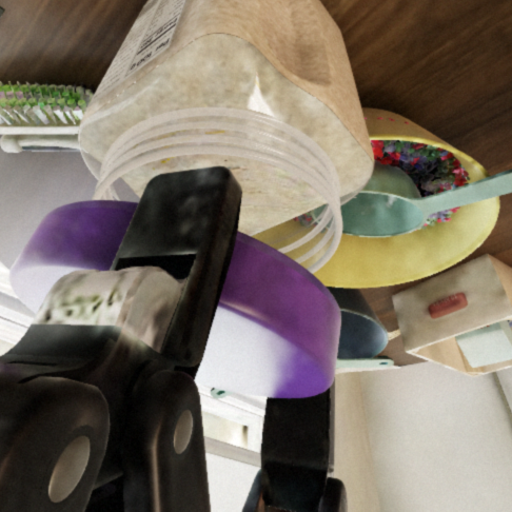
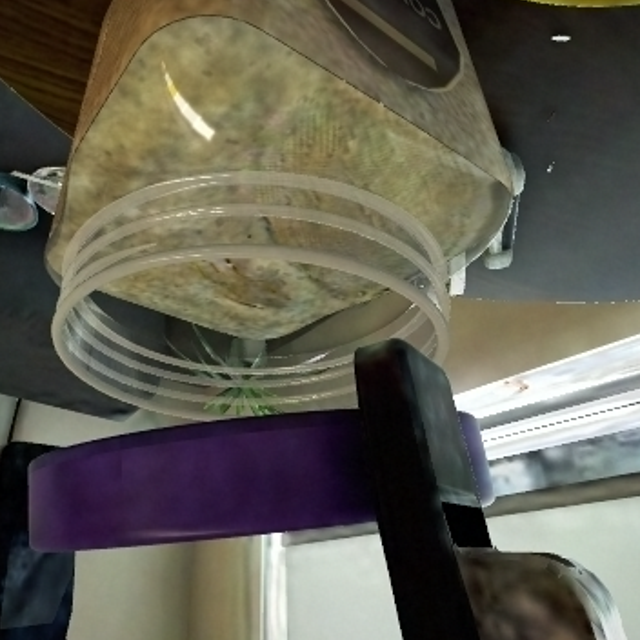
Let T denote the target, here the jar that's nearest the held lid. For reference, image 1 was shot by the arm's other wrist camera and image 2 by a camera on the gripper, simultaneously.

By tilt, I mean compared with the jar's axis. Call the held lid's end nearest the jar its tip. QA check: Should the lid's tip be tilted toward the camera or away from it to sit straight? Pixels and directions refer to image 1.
The tip should be tilted 6° away from the camera.

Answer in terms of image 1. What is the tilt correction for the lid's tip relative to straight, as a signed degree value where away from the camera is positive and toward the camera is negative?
+6°

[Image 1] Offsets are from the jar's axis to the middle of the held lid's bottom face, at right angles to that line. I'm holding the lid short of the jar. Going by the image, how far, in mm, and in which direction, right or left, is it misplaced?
7.6 mm, left

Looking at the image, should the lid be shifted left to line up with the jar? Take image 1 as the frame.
No

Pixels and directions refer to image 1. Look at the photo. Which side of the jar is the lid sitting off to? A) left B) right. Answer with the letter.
A

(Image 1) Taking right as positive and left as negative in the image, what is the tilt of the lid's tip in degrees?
11°
